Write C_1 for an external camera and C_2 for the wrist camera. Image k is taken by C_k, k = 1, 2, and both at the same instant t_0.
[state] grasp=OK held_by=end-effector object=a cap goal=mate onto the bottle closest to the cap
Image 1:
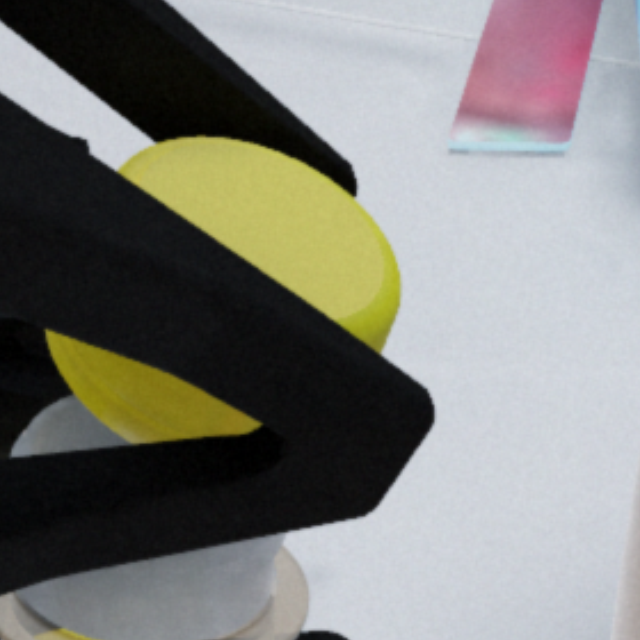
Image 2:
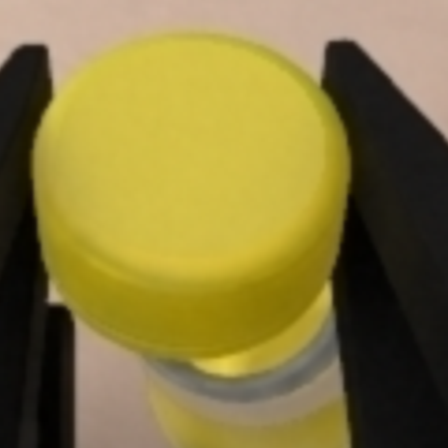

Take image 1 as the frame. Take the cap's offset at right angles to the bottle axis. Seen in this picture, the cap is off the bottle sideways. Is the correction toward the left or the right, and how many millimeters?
Toward the left, 3.7 mm

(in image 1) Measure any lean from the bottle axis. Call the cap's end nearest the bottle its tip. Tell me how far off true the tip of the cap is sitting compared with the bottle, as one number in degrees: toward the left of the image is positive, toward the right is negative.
17°

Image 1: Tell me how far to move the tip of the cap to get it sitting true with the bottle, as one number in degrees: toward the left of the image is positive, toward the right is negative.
-17°

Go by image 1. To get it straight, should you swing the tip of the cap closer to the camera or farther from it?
closer

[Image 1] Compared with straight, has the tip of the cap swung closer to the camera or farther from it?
farther

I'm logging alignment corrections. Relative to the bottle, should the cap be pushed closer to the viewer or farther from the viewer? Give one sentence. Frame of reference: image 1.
It should be pushed closer to the viewer.

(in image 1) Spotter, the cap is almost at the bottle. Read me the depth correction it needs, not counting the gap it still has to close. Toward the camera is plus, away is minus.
+4.4 mm
